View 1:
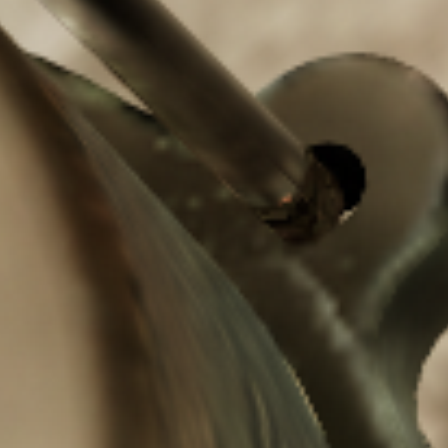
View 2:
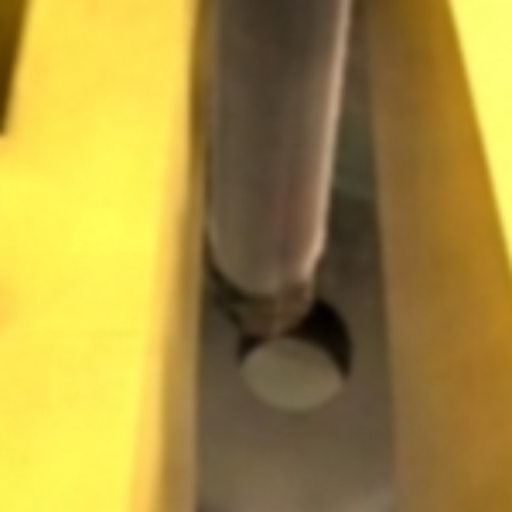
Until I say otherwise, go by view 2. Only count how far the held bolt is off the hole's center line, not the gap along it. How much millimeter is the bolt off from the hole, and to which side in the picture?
1.6 mm to the left
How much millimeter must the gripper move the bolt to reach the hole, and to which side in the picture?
1.6 mm to the right
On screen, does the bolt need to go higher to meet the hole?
No
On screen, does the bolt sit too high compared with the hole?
Yes
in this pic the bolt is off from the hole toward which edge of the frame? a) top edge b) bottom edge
a
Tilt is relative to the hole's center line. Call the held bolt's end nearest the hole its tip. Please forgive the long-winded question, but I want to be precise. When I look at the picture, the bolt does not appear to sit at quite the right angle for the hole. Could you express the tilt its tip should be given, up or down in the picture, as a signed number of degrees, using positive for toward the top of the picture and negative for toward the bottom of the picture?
+3°
